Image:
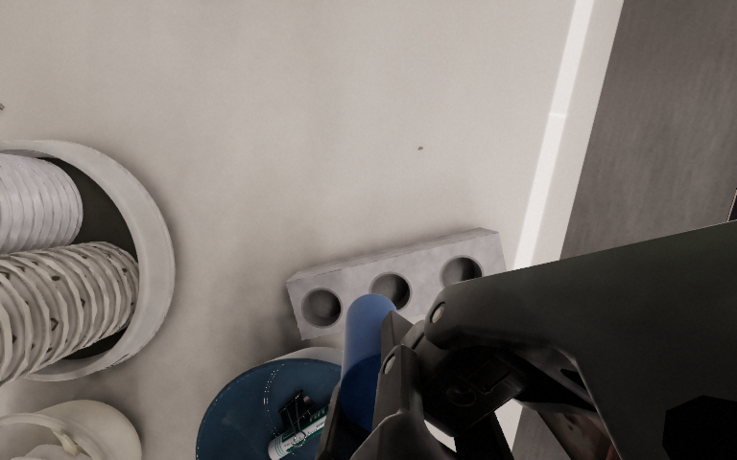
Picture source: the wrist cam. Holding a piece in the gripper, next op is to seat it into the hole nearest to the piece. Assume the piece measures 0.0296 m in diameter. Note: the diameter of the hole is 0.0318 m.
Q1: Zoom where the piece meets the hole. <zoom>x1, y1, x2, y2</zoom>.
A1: <zoom>300, 240, 470, 410</zoom>
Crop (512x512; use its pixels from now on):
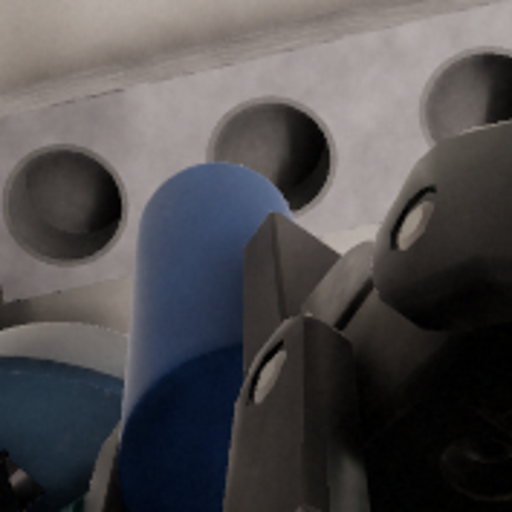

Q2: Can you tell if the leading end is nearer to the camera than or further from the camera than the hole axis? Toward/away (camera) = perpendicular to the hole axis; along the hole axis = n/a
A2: Nearer

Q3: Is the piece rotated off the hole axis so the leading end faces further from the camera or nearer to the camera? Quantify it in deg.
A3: 0 degrees
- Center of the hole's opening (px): (271, 159)
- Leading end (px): (216, 236)
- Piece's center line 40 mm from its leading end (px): (233, 361)
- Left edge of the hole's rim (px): (212, 158)
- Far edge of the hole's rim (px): (271, 215)
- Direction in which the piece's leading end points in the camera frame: [-0.05, -0.10, 0.99]
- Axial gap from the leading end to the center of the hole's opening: 65.7 mm
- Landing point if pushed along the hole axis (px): (226, 131)
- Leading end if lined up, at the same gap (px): (281, 276)
